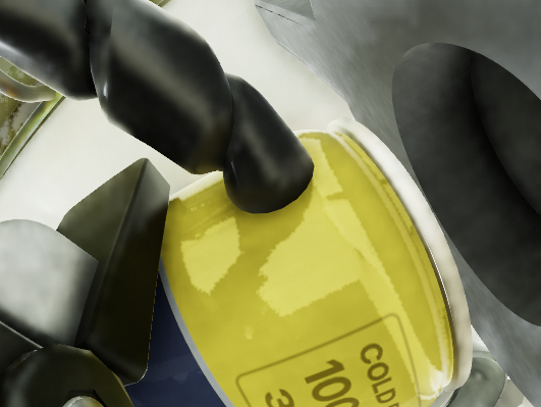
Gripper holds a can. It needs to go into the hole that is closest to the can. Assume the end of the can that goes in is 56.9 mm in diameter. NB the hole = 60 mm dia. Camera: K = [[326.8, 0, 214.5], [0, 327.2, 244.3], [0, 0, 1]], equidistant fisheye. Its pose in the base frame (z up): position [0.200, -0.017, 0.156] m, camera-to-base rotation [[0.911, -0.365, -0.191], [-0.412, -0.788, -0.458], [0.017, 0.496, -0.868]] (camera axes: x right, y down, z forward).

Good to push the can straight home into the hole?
Not yet. Swing the can's back end 5 deg down in the image, pivoting on its leading end. Then guide it straight in.

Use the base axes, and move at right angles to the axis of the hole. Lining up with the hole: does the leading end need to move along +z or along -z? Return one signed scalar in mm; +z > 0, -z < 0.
0.4

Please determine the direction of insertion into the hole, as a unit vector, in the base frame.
[0.98, 0.19, 0.00]

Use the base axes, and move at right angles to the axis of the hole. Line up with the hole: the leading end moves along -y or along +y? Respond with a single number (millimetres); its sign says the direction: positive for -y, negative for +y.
-1.0

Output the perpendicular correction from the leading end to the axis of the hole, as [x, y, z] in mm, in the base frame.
[-0.2, 1.0, 0.4]

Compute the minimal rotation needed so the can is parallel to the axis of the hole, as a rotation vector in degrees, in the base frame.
[-1, 3, 4]

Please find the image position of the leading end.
(399, 252)

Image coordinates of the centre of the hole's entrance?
(480, 194)

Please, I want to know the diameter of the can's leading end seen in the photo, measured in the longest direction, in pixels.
293 px

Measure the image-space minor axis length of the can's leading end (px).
70 px

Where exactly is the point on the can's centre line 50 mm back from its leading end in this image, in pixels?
(174, 348)

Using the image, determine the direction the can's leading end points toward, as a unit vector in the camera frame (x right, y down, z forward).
[0.86, -0.42, -0.28]

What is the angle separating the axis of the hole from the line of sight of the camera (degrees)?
62 deg

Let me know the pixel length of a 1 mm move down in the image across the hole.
5.2

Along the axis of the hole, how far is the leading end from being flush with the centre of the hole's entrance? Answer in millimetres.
20.8 mm

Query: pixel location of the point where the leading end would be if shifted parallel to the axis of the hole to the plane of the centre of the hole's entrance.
(479, 197)
